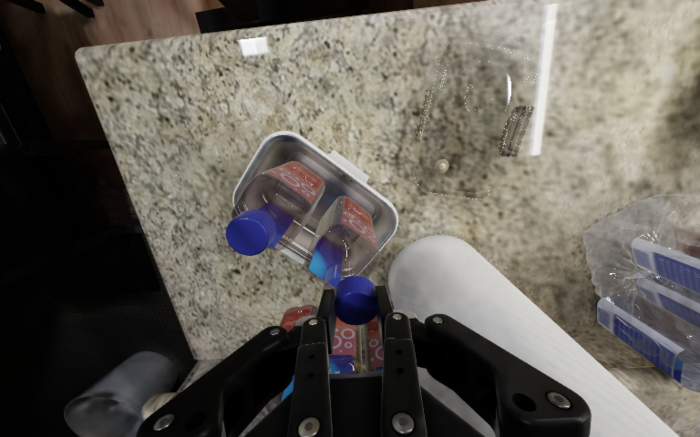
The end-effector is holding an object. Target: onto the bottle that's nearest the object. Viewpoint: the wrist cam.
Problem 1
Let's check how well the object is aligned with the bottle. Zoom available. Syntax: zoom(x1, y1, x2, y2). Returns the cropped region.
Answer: zoom(310, 220, 420, 330)
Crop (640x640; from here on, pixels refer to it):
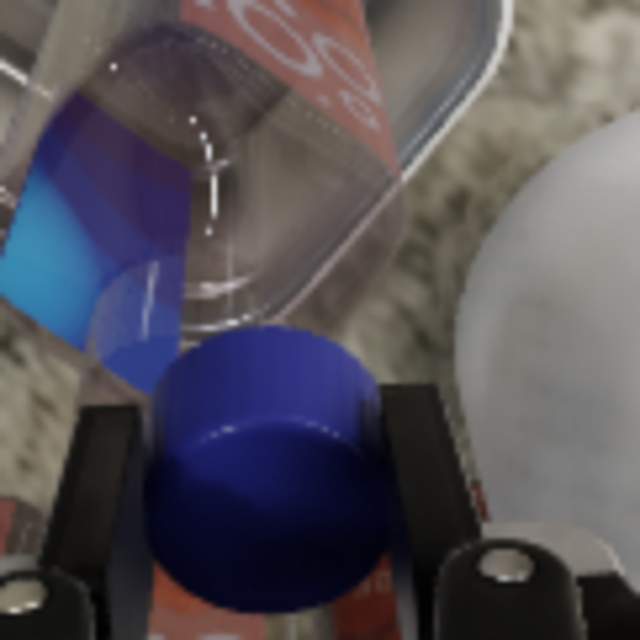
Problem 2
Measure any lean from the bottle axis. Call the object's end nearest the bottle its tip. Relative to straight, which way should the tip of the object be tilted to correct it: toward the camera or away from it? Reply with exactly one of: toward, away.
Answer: away
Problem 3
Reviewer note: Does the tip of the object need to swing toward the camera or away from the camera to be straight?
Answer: The tip needs to swing 3.6° away from the camera.
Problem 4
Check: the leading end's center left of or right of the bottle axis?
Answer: right
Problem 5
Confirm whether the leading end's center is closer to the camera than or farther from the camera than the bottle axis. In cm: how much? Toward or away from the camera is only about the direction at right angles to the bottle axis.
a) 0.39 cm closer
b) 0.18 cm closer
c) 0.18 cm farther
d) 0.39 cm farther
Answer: a
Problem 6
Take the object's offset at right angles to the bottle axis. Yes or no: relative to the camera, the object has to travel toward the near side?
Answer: No
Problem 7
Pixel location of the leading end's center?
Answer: (265, 427)
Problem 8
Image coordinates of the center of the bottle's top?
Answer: (170, 421)
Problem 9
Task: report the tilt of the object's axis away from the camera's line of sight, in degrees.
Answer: 39.8
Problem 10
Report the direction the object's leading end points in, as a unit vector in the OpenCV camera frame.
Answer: [0.00, -0.38, 0.92]
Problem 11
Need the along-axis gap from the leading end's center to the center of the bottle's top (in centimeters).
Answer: 0.59
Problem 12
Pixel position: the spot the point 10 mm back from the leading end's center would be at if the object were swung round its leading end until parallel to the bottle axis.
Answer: (266, 479)
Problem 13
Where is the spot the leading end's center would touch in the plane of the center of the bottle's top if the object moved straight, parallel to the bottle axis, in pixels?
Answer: (265, 399)
